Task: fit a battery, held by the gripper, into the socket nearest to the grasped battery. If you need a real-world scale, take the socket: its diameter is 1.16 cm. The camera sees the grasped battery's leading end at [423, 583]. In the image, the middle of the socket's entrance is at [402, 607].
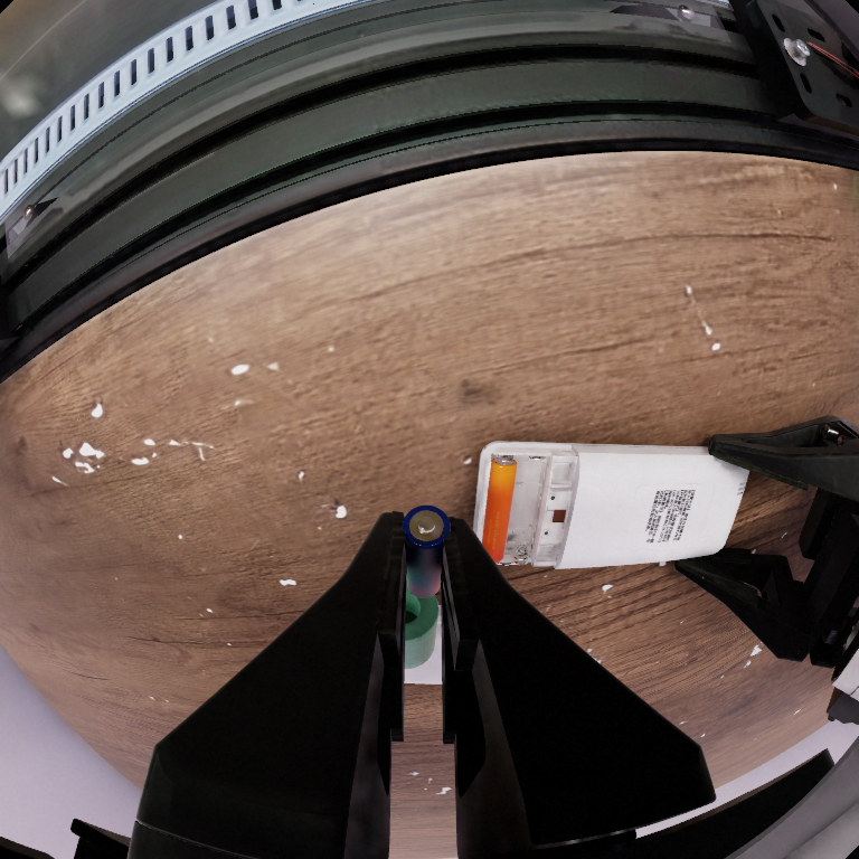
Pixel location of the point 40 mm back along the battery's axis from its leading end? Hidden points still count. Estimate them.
[426, 531]

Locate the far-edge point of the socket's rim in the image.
[402, 591]

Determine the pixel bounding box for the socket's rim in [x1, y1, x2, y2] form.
[384, 591, 420, 624]

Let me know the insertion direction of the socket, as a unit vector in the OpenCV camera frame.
[-0.02, 0.74, 0.68]

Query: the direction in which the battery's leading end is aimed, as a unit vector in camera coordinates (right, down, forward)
[-0.03, 0.61, 0.79]

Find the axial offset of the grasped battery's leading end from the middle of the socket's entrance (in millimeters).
10.2 mm

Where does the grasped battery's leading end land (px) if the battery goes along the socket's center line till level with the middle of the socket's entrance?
[423, 596]

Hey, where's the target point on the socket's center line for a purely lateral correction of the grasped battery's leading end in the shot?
[401, 594]

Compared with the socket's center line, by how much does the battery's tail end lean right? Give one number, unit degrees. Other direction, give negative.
0

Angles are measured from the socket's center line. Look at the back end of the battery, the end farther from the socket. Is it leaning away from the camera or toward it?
Toward it

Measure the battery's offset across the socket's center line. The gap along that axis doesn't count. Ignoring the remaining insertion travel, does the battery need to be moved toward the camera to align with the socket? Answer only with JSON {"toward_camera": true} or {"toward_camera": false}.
{"toward_camera": true}

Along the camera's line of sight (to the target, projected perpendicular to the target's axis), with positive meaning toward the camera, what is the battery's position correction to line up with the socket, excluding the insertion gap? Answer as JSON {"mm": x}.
{"mm": 3.8}

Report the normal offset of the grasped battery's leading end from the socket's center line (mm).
7.9 mm
